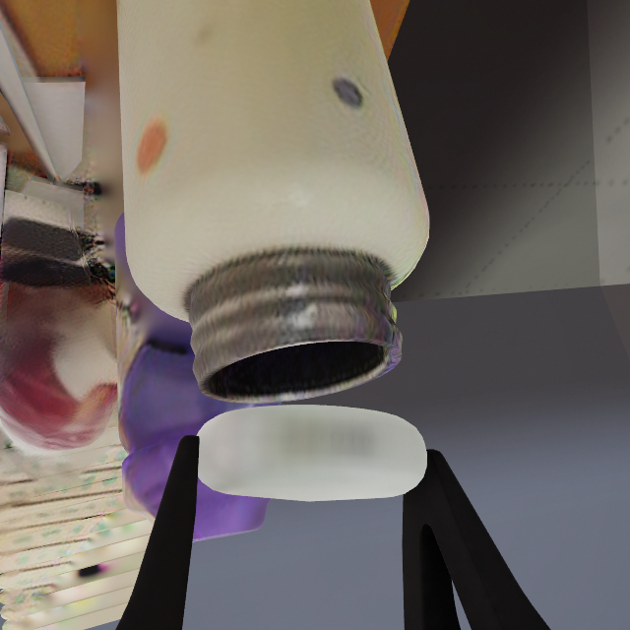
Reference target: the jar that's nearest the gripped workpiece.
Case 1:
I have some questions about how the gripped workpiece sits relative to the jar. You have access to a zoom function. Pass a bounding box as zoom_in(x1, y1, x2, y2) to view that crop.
zoom_in(100, 230, 460, 590)
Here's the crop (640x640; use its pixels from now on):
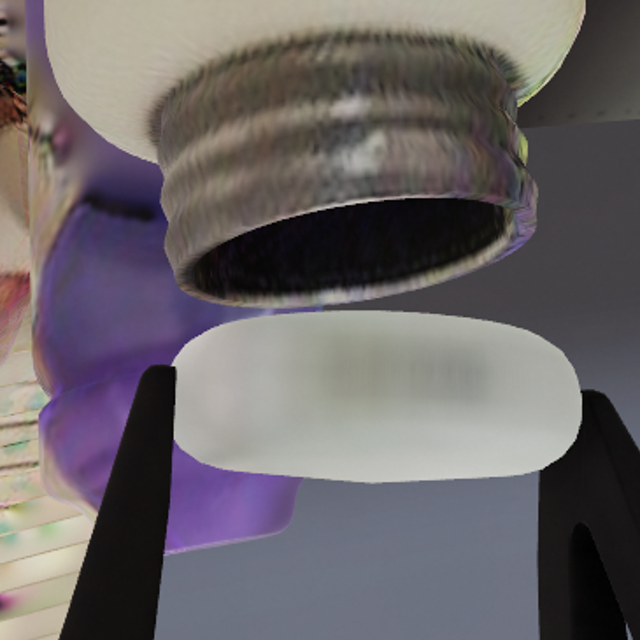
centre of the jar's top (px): (359, 257)
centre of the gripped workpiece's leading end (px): (374, 342)
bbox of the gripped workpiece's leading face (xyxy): [190, 303, 556, 369]
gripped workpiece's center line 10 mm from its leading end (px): (372, 424)
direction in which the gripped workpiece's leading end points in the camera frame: [0.02, -0.93, 0.36]
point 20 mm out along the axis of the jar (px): (383, 412)
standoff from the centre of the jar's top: 11.3 mm
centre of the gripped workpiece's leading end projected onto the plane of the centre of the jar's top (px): (360, 257)
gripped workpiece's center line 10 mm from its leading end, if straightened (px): (387, 423)
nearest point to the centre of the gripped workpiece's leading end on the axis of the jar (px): (372, 342)

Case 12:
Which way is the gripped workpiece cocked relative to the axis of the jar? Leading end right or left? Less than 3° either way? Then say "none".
right

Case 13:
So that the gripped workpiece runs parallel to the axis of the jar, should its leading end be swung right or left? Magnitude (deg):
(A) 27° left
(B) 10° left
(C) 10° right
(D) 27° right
B

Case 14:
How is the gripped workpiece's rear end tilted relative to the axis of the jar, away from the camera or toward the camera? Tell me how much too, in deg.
1° away

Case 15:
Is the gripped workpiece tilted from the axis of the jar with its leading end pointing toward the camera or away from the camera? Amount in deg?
1° toward
